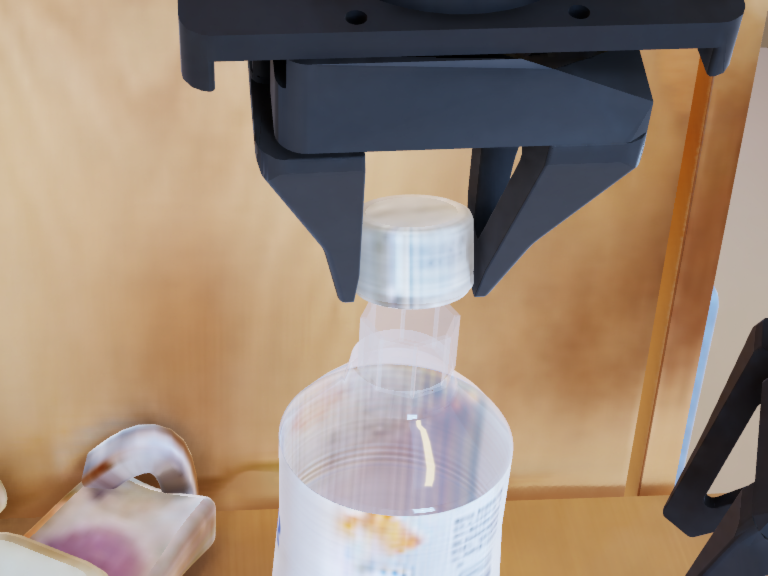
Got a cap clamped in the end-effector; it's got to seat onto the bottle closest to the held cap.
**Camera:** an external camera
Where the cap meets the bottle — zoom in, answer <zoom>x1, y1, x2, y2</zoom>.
<zoom>310, 180, 540, 410</zoom>
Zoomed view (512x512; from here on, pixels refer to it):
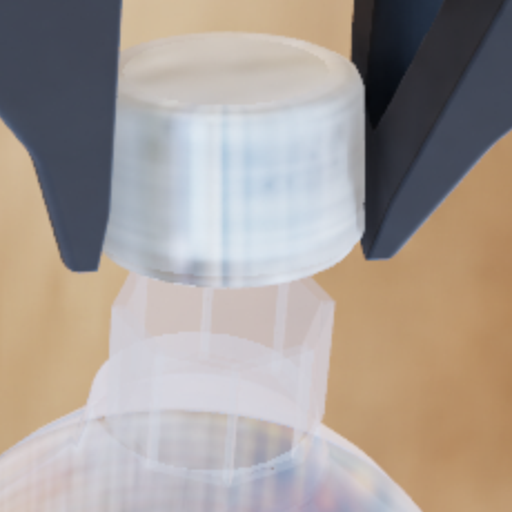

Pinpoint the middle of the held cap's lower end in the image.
x=226, y=243

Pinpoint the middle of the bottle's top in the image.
x=224, y=304

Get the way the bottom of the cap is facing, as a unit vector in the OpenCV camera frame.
[0.01, 0.93, 0.37]

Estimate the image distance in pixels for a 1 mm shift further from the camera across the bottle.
5.4

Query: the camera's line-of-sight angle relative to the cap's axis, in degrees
68°

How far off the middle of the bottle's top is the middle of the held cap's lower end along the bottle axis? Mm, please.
8.7 mm

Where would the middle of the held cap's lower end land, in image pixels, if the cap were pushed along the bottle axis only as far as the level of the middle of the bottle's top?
x=221, y=309

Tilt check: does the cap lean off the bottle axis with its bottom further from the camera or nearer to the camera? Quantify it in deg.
nearer, 13°

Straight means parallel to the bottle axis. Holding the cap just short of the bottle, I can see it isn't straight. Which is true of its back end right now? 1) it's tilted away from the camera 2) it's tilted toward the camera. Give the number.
1

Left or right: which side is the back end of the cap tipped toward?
Left

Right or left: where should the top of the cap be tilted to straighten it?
right

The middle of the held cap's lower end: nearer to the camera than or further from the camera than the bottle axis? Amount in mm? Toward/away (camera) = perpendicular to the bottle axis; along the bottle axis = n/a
nearer, 1.0 mm

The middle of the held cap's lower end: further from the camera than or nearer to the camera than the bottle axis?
nearer
